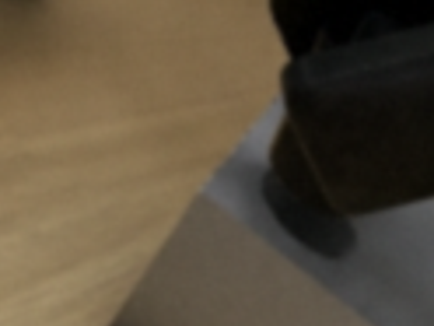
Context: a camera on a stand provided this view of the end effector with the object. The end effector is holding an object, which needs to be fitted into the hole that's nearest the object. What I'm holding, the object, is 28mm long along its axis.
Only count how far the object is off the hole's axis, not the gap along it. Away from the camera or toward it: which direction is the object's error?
Toward the camera.
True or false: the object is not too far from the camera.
True
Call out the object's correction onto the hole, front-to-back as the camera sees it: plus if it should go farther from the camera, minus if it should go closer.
+2.8 mm
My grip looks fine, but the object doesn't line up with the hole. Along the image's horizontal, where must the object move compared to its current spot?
To the right of it.
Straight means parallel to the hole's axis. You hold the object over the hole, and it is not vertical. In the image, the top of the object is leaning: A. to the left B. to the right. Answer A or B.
A
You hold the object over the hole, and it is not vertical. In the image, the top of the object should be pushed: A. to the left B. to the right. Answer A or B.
B
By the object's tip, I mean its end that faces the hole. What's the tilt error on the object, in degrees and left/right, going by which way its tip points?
5° right
